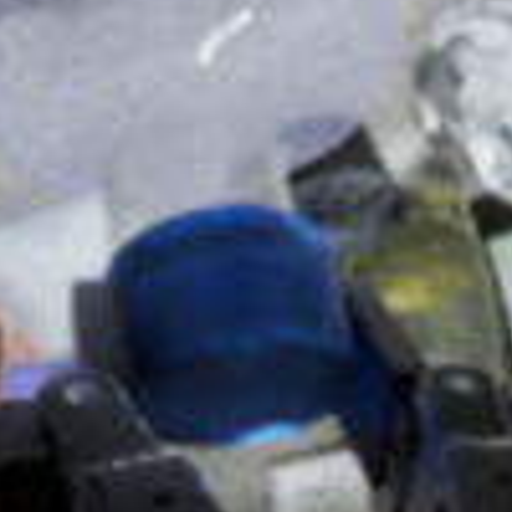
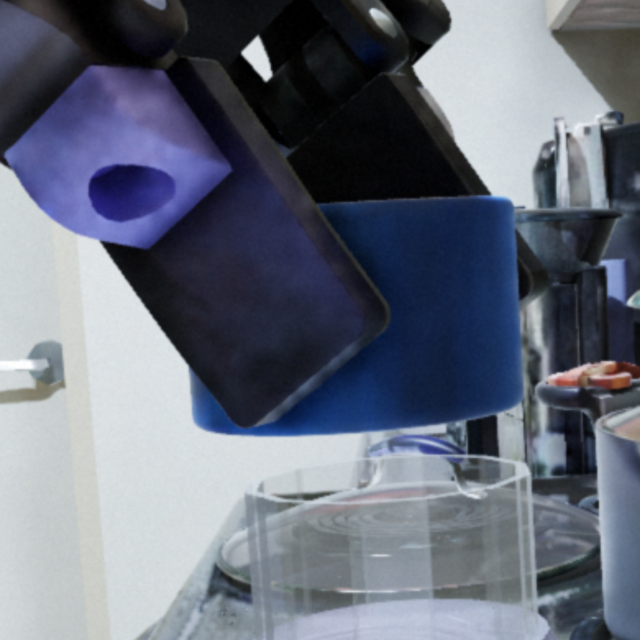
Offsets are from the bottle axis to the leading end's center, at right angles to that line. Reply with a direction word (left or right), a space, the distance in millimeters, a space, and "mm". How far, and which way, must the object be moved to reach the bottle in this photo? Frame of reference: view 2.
right 3.0 mm

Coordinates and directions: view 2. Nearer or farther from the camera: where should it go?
nearer

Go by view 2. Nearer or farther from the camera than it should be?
farther
